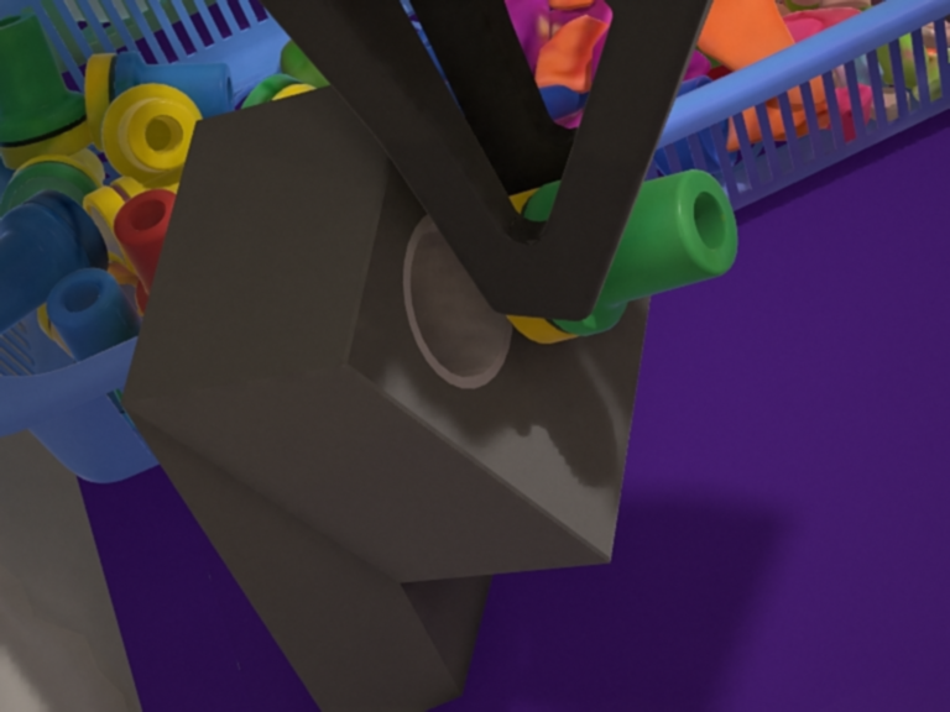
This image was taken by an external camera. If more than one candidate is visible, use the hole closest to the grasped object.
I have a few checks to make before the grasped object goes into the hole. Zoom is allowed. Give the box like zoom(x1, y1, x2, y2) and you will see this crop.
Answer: zoom(280, 30, 800, 550)
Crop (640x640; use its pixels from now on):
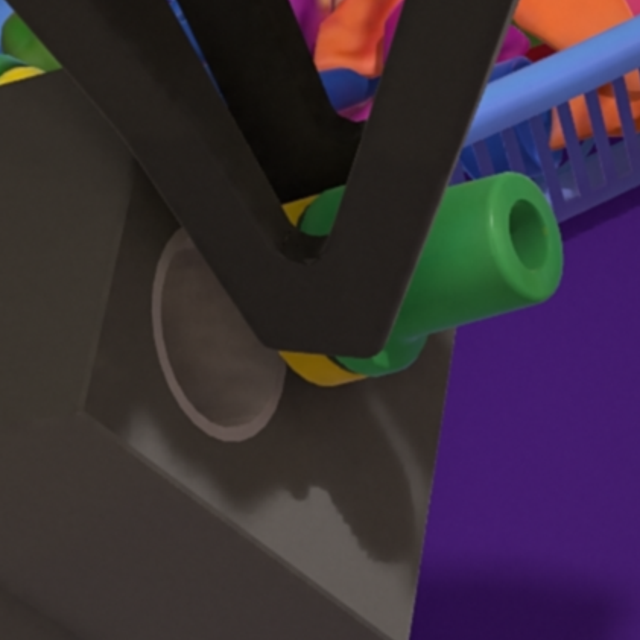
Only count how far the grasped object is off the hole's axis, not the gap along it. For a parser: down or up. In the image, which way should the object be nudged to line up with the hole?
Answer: down
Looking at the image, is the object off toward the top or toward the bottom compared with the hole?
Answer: It's off toward the top of the image.
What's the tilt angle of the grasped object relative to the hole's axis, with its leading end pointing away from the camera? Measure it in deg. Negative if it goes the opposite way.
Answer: +1
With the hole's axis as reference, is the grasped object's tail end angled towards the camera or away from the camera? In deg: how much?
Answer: 1° towards
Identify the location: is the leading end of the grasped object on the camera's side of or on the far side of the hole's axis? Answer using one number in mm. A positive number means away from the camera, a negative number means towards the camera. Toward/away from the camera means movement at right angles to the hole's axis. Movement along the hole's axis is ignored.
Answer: +9.7
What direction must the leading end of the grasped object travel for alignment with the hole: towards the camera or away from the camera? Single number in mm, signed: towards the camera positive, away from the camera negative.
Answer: +9.7
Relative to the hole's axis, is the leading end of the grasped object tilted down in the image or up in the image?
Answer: Down
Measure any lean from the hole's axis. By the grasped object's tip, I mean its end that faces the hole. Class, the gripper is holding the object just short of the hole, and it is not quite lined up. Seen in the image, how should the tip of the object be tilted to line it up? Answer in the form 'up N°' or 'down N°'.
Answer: up 4°
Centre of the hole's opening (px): [221, 329]
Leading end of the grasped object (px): [309, 294]
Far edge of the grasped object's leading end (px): [360, 285]
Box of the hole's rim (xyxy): [160, 232, 278, 427]
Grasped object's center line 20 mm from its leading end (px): [447, 257]
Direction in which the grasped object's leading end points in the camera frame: [-0.78, 0.19, 0.59]
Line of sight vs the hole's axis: 55°
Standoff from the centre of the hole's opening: 6.7 mm
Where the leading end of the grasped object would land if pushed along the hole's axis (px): [263, 303]
